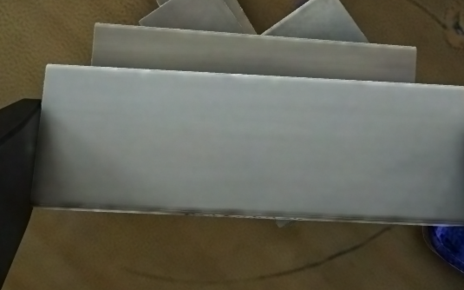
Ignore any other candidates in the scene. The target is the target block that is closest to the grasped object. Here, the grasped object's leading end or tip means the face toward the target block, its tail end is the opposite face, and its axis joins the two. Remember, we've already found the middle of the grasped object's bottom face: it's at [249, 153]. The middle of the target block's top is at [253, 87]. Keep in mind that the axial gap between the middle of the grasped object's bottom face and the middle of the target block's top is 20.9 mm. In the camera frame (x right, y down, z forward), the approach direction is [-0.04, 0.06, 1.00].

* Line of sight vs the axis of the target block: 6 degrees
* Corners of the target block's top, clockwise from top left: [93, 20], [418, 45], [413, 153], [84, 130]
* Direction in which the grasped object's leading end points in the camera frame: [-0.06, 0.27, 0.96]
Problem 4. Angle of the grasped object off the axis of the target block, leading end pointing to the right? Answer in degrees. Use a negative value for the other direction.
-1
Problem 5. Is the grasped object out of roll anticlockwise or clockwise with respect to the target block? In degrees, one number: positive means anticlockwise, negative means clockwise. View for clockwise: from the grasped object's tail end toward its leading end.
1
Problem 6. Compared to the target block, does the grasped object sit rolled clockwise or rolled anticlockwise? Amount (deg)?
Anticlockwise, 1 degree
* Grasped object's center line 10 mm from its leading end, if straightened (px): [254, 158]
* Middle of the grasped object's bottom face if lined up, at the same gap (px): [264, 85]
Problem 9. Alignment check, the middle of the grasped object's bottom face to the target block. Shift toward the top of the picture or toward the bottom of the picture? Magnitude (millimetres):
Up, 13.1 mm
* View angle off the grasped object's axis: 9 degrees
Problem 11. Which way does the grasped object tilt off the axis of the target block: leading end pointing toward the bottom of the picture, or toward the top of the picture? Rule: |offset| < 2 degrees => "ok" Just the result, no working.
Down
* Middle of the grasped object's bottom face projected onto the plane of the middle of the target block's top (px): [241, 144]
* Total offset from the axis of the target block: 13.4 mm
